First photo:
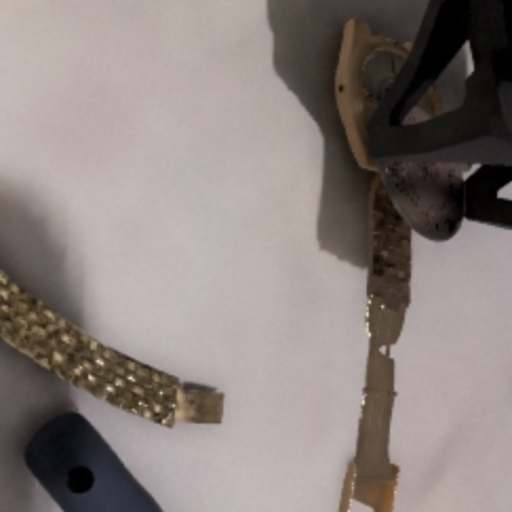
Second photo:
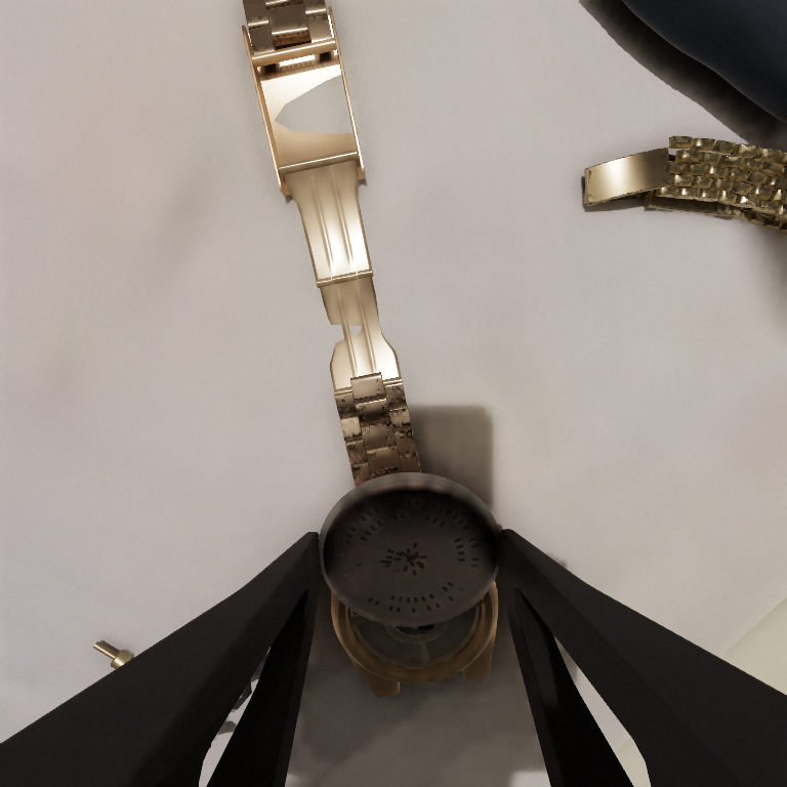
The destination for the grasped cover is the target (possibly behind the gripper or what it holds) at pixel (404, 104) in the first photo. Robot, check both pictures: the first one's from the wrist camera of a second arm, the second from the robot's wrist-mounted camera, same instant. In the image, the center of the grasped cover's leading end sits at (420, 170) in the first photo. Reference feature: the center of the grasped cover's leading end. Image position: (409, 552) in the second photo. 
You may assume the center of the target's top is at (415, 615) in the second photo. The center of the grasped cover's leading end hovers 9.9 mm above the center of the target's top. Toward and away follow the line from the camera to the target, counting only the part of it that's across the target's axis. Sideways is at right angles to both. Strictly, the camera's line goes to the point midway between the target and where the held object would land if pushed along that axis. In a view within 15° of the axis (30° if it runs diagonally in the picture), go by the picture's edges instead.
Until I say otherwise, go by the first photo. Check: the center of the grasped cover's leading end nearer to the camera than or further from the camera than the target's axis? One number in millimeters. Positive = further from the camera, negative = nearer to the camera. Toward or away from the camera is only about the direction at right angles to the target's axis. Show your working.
The first photo: leading end at (420, 170), target at (404, 104)
The second photo: leading end at (409, 552), target at (415, 615)
Let g be the gap along the axis, d the offset away from the first photo's camera, and s the offset downward in the first photo
s ≈ 24.5 mm
In the first photo it looks -2.4 mm out along the axis: 0.75 g + 0.66 d - 0.04 s = -2.4
In the second photo it looks -0.1 mm across the axis (right is positive): -0.87 d - 0.49 s = -0.1
Solving: g = 10.1 mm, d = -13.7 mm
=> -13.7
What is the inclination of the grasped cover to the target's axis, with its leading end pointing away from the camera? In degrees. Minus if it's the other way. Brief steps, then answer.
If it were straight, the grasped cover would be seen about 49° from end-on
It's seen about 54° from end-on
Its tail end leans 54 - 49 = 5° further from the camera, so its leading end points nearer to the camera
=> -5
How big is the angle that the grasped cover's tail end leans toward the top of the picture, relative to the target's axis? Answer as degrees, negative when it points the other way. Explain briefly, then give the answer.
Leading end at (420, 170)
10 mm back along its center line: (440, 162)
If it were straight, that would be at (439, 166)
The difference has a component of 3.8 px toward the top of the picture
At about 2.93 px/mm, that's 3.8 / 2.93 = 1.3 mm
Its tail end leans asin(1.3 / 10) = 7° that way, so its leading end points toward the bottom of the picture
=> 7
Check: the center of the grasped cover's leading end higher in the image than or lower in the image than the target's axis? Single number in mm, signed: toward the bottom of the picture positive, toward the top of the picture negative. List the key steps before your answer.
Leading end at (420, 170), target at (404, 104)
Gap along the axis ≈ 9.9 mm
Pushed straight on, it lands at (403, 173)
Its miss has a component of 66.9 px toward the bottom of the picture
Scale that way ≈ 2.73 px/mm
Offset = 66.9 / 2.73 = 24.5 mm
=> 24.5
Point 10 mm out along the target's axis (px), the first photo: (421, 99)
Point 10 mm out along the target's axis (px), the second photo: (417, 640)
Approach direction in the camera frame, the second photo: [0.00, -0.14, 0.99]
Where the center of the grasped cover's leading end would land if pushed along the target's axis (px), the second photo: (408, 535)
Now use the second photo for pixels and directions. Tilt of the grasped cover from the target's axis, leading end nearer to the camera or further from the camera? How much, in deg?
9 deg nearer
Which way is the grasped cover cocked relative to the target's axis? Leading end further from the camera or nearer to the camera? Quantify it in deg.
9 deg nearer
